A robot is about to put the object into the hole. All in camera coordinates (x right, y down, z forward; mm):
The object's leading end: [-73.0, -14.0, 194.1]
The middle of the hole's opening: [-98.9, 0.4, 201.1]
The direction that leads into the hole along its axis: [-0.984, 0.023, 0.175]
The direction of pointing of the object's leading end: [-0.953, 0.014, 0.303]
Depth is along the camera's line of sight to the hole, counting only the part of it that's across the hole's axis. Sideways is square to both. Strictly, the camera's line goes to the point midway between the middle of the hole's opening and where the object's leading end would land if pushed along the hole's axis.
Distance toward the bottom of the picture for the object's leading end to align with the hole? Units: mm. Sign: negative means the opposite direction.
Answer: 14
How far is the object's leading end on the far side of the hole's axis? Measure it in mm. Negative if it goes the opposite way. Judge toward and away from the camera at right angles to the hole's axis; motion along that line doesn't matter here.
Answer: -2
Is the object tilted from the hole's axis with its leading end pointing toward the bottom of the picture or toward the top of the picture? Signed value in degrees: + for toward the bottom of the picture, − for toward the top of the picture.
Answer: 0
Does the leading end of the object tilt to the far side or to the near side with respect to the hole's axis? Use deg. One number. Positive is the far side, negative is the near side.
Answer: 8
